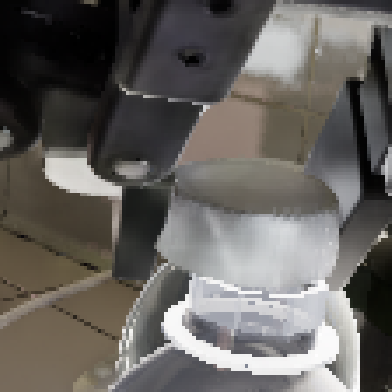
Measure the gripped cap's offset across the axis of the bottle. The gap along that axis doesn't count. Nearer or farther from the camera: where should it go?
farther
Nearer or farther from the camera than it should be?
nearer
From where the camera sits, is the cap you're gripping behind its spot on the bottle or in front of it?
In front
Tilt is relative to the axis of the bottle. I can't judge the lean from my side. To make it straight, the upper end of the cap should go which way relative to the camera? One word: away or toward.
away
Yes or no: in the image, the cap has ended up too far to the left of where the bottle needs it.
Yes
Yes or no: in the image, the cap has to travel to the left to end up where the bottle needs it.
No
